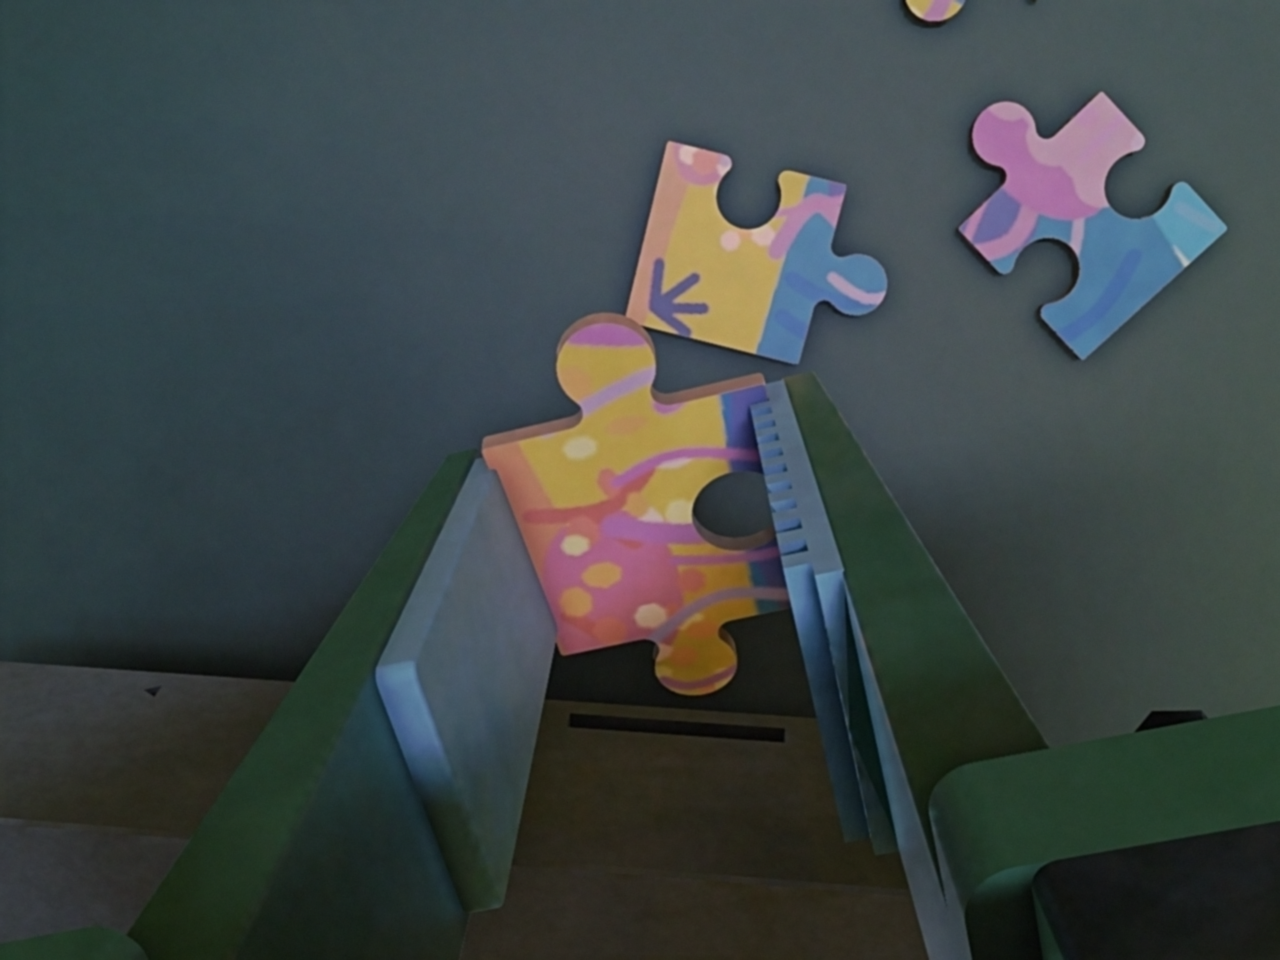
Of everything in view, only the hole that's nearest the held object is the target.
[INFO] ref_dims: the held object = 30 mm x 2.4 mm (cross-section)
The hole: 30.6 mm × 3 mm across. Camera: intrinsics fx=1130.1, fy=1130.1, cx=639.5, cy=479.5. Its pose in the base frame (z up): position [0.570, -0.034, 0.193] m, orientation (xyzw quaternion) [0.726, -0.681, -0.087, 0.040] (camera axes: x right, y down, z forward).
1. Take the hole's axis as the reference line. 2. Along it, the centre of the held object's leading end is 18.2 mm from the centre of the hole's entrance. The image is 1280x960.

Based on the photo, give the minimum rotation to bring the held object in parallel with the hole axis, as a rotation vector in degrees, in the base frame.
[4, 8, -14]
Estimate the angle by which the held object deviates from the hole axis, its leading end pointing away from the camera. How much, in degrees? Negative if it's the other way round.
8
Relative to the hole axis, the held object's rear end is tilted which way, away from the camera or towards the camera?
towards
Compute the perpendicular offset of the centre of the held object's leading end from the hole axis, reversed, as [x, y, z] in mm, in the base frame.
[4.1, 3.6, -13.1]
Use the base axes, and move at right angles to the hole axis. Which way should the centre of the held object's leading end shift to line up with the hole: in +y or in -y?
+y
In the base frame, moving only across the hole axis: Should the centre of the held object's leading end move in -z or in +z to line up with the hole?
-z
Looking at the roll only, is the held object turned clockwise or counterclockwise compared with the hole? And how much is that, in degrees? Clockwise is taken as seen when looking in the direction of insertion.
counterclockwise, 6 degrees
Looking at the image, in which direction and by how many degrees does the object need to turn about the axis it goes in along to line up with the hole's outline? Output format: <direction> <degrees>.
clockwise 6
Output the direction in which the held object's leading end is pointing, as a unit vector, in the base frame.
[-0.87, -0.26, -0.42]
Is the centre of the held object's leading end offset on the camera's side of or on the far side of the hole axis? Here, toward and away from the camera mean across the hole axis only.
camera's side
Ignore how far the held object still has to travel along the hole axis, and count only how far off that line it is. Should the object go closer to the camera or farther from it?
Farther
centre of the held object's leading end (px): [703, 687]
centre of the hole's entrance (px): [676, 727]
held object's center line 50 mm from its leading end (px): [596, 331]
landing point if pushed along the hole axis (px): [697, 799]
